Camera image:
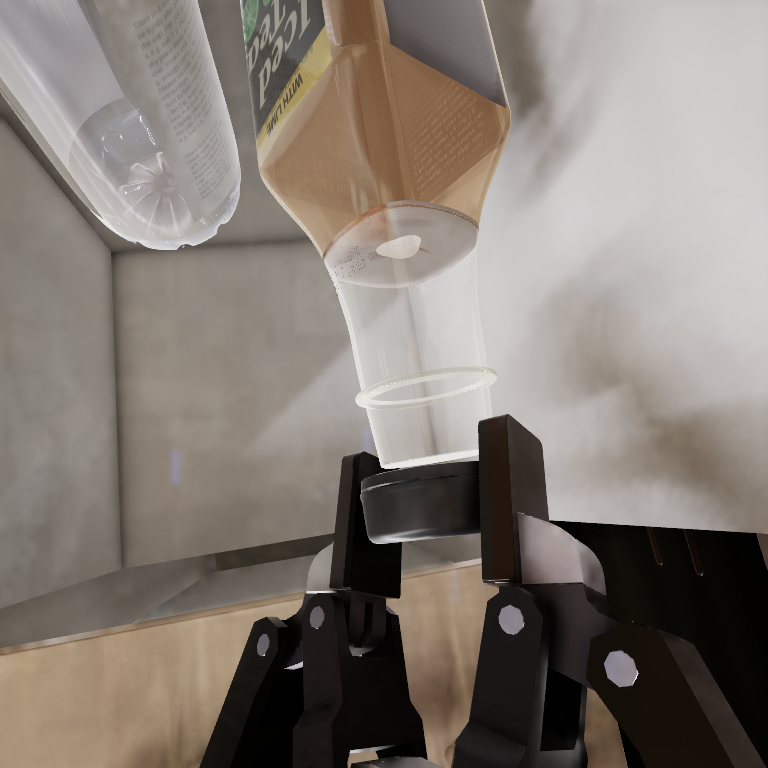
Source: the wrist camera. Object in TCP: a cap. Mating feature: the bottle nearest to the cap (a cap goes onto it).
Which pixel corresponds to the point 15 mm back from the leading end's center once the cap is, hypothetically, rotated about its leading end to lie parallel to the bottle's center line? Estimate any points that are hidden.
[443, 531]
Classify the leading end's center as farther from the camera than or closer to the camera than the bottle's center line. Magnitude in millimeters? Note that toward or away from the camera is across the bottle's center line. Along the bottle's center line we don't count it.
Unclear from this view: probably between 14 mm closer and 5 mm farther. I'd look again from closer, or from another side.
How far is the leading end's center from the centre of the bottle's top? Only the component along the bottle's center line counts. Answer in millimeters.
3 mm
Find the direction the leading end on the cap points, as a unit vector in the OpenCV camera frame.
[-0.10, -0.95, 0.30]
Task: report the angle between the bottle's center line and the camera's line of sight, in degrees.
87°
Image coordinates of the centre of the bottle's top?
[438, 460]
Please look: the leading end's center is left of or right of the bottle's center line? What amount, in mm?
Left, 2 mm
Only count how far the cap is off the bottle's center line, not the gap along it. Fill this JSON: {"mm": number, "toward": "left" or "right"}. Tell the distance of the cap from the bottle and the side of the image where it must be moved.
{"mm": 2, "toward": "right"}
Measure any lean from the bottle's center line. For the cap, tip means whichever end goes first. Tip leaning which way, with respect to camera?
Away from the camera.
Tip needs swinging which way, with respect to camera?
Toward the camera.
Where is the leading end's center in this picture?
[433, 473]
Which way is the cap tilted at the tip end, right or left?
Right
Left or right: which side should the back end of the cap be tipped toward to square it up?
Right
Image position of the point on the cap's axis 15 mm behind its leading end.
[441, 531]
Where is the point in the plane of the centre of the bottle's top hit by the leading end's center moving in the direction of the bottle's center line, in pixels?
[431, 461]
